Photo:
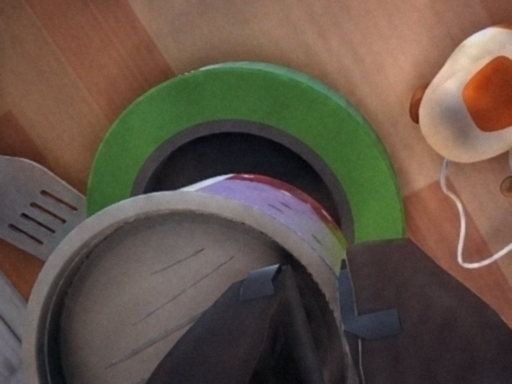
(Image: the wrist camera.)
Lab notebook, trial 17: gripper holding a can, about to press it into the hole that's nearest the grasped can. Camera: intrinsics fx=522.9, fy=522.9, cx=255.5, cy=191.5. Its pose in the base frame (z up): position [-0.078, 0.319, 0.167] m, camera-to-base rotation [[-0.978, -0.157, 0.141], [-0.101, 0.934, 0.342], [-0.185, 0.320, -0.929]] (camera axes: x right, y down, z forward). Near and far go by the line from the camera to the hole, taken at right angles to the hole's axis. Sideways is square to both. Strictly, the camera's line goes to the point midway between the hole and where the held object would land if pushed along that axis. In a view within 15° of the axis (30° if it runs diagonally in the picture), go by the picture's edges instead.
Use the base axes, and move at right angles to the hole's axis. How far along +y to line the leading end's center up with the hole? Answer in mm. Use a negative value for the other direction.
-5.1

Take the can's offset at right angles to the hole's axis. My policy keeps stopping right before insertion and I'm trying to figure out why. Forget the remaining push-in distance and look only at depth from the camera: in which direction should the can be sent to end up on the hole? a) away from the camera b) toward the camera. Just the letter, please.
b

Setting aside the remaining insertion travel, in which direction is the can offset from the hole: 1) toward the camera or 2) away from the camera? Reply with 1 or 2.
2

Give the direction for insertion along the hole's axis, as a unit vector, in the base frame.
[0.00, 0.00, -1.00]

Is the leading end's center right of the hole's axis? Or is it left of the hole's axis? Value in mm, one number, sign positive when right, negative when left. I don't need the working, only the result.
8.5

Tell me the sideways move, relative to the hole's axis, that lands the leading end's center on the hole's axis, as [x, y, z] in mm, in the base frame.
[7.2, -5.1, 0.0]

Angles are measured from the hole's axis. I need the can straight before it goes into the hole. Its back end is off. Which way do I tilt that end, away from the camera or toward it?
Away from the camera.

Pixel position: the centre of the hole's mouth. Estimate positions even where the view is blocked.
(236, 233)

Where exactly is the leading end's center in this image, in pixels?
(243, 284)

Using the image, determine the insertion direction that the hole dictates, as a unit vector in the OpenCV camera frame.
[0.19, -0.32, 0.93]

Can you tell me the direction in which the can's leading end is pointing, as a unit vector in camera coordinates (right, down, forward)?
[0.17, -0.11, 0.98]

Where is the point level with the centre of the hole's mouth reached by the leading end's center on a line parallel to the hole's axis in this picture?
(257, 251)
